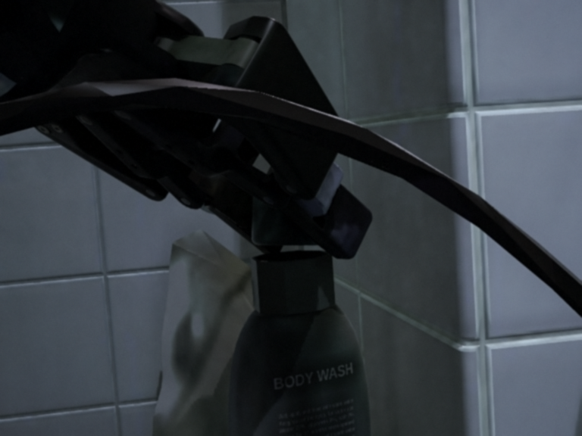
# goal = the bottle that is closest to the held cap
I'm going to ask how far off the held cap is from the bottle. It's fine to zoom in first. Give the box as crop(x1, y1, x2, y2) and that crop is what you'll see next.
crop(220, 140, 390, 310)
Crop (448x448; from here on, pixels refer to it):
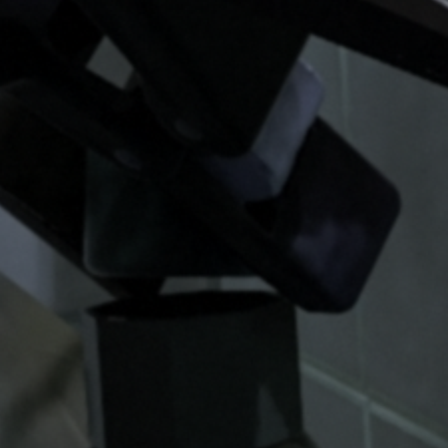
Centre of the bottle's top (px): (185, 303)
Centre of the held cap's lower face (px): (208, 276)
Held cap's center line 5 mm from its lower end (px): (208, 242)
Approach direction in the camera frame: [0.07, 0.99, 0.08]
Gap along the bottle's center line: 3.2 mm
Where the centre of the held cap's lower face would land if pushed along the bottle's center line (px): (209, 298)
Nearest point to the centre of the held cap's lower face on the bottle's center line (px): (184, 281)
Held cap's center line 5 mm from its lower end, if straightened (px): (205, 243)

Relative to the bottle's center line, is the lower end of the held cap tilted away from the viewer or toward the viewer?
Toward

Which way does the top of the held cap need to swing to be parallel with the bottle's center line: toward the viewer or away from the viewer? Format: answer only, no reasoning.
Toward

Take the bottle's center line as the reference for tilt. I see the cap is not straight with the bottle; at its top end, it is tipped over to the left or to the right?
It is tipped to the right.

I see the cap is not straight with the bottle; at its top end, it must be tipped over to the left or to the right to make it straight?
It must be tipped to the left.

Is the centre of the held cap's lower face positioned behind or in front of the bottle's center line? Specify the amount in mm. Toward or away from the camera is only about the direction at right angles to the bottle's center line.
Unclear from this view: probably between 2.0 mm in front and 9.0 mm behind. I'd look again from closer, or from another side.
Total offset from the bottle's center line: 5.5 mm
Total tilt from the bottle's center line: 7°
